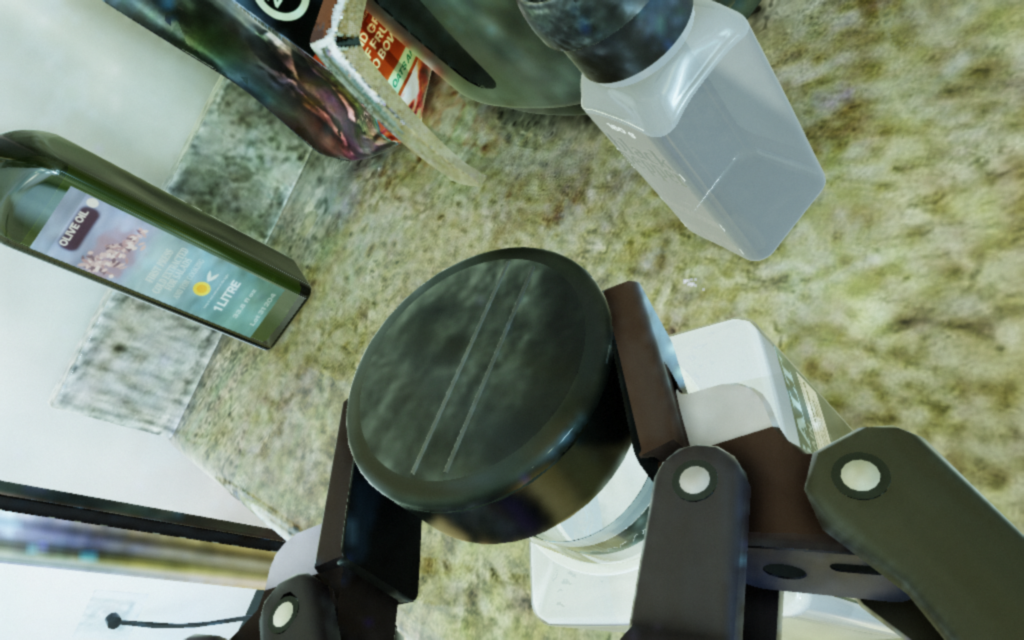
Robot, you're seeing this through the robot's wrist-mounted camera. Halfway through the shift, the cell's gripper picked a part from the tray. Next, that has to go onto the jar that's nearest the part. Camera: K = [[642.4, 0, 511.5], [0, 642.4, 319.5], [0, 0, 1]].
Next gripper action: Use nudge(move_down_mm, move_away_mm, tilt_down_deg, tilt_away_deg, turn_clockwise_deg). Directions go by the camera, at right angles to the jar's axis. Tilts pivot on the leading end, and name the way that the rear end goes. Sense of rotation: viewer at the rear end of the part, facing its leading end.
nudge(0.1, 0.2, 14, 4, 0)
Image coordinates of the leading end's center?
(513, 409)
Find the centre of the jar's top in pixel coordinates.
(564, 434)
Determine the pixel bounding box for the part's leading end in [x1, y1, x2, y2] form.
[400, 300, 644, 544]
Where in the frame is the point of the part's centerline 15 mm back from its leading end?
(477, 371)
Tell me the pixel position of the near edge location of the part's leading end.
(623, 463)
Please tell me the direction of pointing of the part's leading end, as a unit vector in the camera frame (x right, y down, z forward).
[0.45, 0.57, 0.69]
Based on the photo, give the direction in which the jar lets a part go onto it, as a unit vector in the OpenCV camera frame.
[0.61, 0.38, 0.70]
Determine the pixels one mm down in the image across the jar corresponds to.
4.5
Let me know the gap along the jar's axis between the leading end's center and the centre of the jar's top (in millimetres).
19.2 mm
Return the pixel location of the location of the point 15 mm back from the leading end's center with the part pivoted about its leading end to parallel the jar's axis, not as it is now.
(464, 386)
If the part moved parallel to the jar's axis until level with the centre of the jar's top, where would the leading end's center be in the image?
(565, 434)
